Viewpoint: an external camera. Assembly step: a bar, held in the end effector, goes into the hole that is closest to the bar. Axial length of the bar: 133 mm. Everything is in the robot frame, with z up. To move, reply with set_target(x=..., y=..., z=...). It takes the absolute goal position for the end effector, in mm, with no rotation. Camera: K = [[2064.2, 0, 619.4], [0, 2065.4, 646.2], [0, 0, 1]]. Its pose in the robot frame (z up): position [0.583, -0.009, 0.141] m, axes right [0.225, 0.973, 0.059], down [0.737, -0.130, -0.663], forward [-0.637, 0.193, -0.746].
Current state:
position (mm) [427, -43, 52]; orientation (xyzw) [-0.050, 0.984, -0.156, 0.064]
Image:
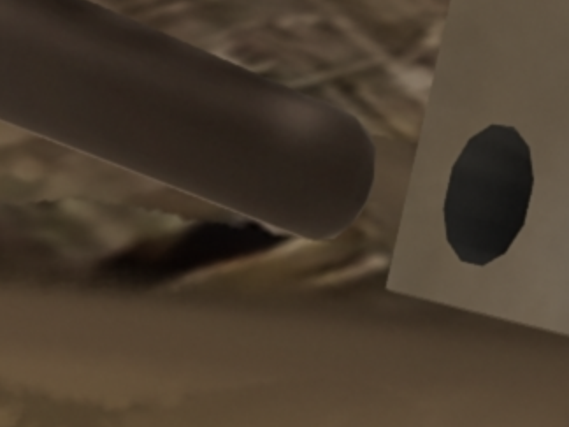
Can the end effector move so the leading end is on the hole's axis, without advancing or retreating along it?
set_target(x=424, y=-43, z=54)

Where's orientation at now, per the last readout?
[-0.050, 0.984, -0.156, 0.064]

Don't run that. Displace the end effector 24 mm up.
set_target(x=427, y=-43, z=76)
